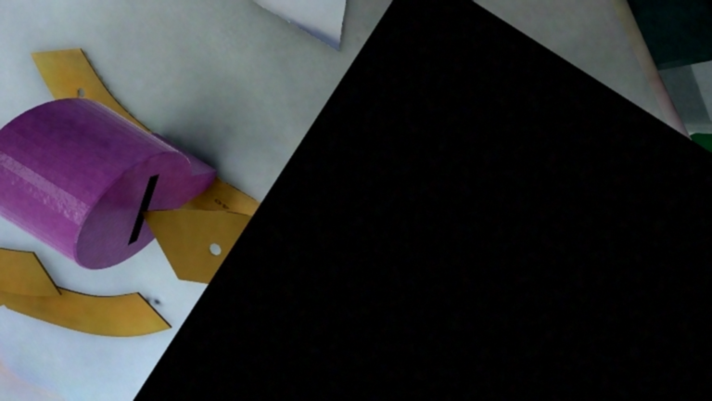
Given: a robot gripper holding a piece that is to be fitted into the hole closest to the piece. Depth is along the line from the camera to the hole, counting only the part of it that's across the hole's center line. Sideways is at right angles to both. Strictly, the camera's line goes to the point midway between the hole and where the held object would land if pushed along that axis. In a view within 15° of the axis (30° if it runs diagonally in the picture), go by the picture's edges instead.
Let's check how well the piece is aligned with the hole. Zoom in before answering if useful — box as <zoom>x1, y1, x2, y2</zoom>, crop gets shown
<zoom>90, 110, 240, 260</zoom>
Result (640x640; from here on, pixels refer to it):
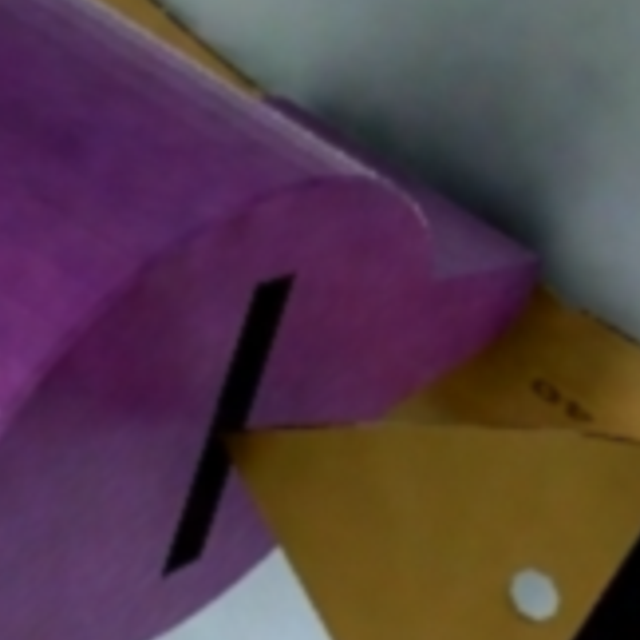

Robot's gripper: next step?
Roll the piece 8° counterclockwise, as seen from its back end. Shift the piece 4 mm away from the camera. Then guide it straight in.

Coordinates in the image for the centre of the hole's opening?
[226, 430]

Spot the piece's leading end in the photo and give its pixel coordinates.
[222, 430]

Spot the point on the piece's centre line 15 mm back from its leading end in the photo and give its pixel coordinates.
[368, 525]

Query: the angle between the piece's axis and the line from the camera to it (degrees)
64

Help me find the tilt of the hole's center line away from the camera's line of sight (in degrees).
64

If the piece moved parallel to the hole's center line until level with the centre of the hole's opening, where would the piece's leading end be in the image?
[205, 420]

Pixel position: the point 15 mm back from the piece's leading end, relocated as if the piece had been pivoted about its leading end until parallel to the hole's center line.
[369, 523]

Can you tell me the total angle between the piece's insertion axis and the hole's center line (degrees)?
1
